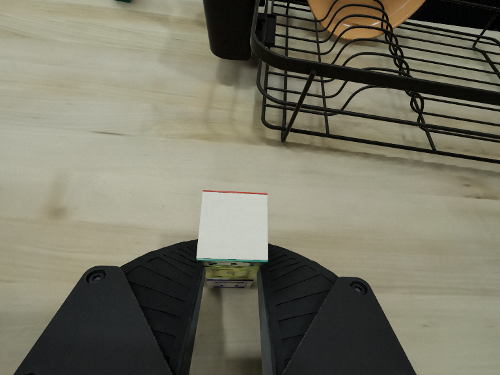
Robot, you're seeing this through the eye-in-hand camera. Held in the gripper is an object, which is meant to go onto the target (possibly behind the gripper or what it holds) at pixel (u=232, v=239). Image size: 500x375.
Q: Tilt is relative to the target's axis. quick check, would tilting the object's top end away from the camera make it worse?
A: no
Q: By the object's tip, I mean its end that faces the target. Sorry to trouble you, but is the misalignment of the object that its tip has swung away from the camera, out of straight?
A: Yes
